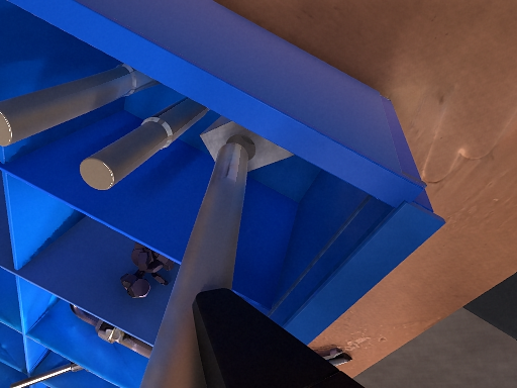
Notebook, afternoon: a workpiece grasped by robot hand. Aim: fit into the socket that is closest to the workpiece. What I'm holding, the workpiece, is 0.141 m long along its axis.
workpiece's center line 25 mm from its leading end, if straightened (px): (218, 173)
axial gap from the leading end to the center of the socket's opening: 11.5 mm
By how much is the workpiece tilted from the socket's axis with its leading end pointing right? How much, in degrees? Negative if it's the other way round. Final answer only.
-13
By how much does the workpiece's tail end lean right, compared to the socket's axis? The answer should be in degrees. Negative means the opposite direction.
13
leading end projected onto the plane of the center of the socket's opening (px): (238, 147)
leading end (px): (233, 155)
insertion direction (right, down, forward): [0.25, -0.52, 0.82]
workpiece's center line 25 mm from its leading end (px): (228, 174)
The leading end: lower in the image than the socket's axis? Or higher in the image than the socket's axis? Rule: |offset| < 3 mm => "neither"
neither
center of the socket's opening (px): (240, 148)
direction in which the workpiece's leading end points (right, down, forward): [0.02, -0.53, 0.85]
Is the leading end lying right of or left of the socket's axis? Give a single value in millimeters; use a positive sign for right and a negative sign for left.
-1.2
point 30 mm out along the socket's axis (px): (224, 169)
